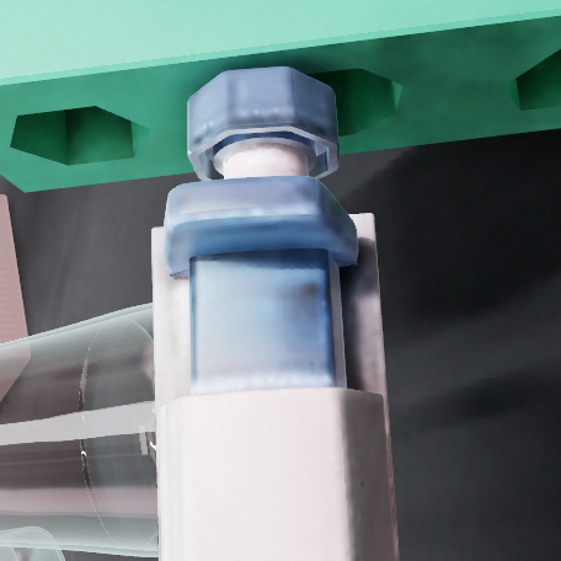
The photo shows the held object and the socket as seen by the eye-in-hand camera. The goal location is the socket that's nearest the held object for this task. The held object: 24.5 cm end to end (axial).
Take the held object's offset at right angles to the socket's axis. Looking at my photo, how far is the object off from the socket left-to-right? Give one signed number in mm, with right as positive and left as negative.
-8 mm
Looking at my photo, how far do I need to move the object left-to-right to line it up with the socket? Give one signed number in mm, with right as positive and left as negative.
+8 mm
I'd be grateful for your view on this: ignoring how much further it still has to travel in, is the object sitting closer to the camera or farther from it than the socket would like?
closer
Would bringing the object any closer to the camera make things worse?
Yes
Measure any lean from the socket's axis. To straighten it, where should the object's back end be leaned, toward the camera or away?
It should be leaned away from the camera.
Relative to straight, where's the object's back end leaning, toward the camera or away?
It's leaning toward the camera.
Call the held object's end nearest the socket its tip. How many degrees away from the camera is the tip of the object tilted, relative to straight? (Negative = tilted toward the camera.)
4°
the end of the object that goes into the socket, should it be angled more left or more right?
left
